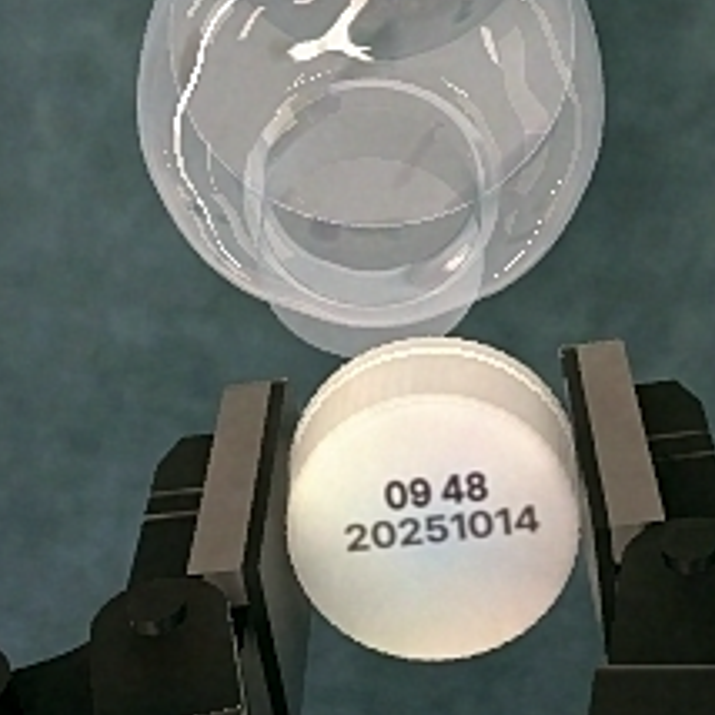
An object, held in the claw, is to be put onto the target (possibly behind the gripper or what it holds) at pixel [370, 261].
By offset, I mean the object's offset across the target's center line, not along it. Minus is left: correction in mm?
-6 mm

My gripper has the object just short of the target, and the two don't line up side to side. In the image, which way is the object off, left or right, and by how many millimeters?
Right, 6 mm

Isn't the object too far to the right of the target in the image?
Yes

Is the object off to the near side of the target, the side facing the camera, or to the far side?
far

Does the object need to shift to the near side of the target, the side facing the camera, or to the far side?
near

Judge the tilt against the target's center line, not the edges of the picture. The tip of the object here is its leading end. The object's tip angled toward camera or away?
away
